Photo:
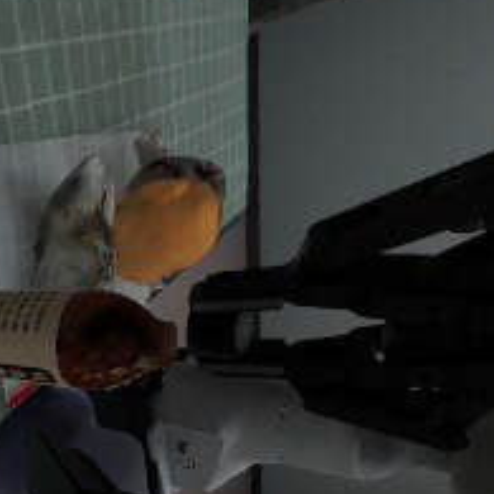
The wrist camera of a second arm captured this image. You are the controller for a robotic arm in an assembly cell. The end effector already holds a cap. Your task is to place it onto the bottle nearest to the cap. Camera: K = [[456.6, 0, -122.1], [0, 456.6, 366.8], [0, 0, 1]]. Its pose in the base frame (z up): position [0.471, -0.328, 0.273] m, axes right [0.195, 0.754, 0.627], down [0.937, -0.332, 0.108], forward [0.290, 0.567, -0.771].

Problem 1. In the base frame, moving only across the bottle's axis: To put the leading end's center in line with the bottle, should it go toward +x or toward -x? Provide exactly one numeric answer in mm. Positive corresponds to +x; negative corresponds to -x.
7.2
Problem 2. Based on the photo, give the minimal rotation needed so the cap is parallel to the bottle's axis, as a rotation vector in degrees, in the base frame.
[-2, 0, 0]
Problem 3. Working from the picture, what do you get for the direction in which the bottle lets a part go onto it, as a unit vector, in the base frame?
[0.00, 0.00, -1.00]
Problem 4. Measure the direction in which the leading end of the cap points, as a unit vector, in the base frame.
[-0.01, 0.03, -1.00]
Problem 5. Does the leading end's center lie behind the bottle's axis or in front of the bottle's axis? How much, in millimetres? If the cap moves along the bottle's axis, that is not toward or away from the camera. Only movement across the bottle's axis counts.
Hard to tell from this view: probably between 4.0 mm behind and 20.0 mm behind. A closer look or another angle would help.
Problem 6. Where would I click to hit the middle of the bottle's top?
[169, 344]
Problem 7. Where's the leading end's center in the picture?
[197, 326]
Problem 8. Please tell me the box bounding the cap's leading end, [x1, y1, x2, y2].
[185, 296, 209, 356]
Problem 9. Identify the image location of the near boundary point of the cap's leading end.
[186, 325]
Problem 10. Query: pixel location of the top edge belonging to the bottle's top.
[171, 321]
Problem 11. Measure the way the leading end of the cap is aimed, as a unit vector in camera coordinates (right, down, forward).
[-0.60, -0.12, 0.79]
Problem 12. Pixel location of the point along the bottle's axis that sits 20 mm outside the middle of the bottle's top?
[211, 347]
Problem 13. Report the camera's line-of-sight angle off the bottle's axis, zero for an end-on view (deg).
71°
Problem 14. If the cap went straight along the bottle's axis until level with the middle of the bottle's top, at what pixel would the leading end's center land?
[178, 325]
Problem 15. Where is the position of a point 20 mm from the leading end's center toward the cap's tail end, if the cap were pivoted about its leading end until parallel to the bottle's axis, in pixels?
[242, 328]
